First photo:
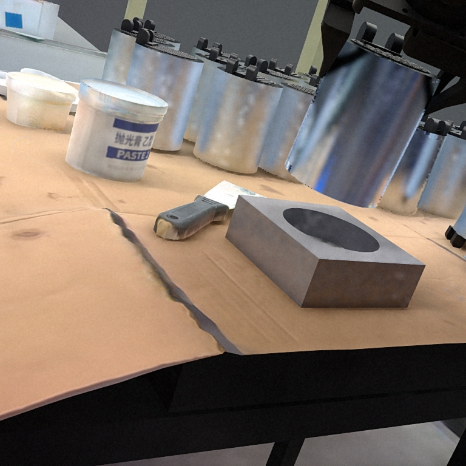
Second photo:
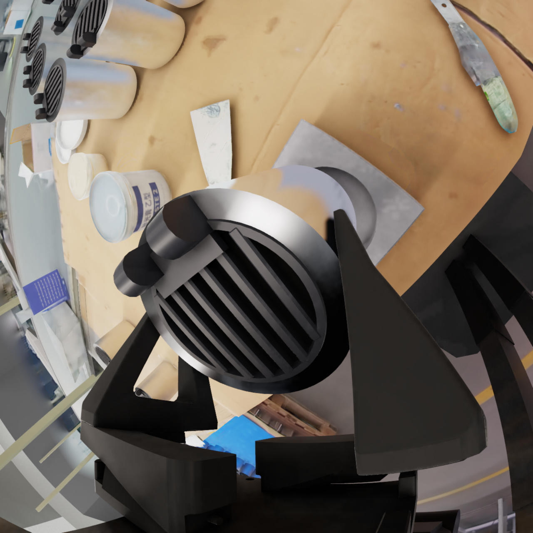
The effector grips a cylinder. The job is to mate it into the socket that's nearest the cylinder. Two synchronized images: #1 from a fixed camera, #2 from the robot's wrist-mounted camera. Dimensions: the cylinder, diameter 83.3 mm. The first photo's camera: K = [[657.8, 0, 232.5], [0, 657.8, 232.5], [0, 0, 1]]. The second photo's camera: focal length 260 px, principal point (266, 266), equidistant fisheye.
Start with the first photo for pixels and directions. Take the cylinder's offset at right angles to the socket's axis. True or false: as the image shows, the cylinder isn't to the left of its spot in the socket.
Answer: False

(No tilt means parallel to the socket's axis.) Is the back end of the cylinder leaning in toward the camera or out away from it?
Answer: toward

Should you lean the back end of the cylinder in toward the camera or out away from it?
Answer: away

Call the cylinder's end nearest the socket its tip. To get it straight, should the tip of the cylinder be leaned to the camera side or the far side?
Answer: Lean it 2.3° to the camera side.

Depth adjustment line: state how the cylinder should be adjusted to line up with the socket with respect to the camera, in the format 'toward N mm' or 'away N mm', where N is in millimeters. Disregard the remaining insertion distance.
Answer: toward 5.4 mm

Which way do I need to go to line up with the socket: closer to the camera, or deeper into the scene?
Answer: Closer to the camera.

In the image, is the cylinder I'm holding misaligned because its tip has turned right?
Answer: No

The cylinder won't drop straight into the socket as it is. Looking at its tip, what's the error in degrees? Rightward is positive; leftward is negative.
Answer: -4.5°

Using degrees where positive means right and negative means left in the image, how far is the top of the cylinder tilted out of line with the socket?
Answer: 4.5°
